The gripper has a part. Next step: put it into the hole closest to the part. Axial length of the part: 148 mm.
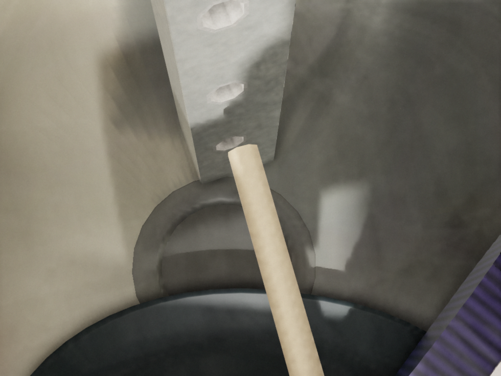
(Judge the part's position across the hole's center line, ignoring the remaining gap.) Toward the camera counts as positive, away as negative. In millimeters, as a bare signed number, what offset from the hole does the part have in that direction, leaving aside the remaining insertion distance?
4.2
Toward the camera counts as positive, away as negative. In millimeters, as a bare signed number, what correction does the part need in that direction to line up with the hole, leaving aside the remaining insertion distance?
-4.2
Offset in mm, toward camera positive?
4.2 mm
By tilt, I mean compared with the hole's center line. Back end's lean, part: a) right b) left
b
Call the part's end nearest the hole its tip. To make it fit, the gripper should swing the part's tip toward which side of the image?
Left
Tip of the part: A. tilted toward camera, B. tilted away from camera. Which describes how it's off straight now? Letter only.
A
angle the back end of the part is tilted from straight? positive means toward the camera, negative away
-2.8°
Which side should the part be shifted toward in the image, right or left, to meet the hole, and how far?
Right, 2.2 mm
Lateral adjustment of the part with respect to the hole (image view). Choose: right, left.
Right
